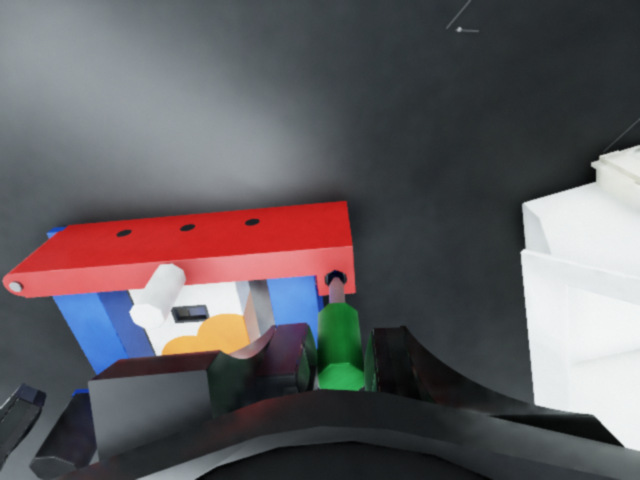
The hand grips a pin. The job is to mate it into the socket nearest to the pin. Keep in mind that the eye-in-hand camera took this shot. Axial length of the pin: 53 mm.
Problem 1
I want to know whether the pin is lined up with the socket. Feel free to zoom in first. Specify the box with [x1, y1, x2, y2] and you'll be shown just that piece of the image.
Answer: [270, 230, 370, 330]
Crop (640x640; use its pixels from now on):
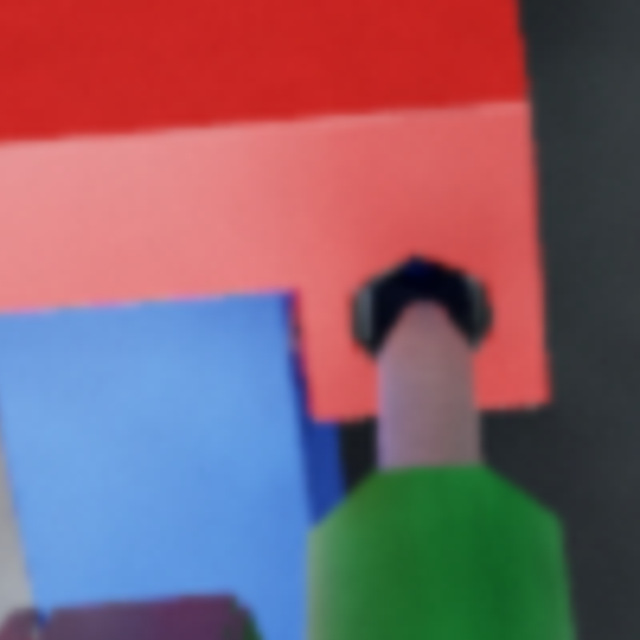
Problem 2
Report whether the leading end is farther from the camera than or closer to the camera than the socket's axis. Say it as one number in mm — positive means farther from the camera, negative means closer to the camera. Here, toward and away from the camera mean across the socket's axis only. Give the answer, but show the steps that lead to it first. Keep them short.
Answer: Leading end at [423, 318], socket at [420, 320]
Gap along the axis ≈ 2.0 mm
Pushed straight in, it lands at [422, 299]
Its miss has a component of 20.4 px closer to the camera
Scale that way ≈ 12.3 px/mm
Offset = 20.4 / 12.3 = 1.7 mm
Final answer: -1.7
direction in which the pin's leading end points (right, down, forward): [0.01, -0.47, 0.88]
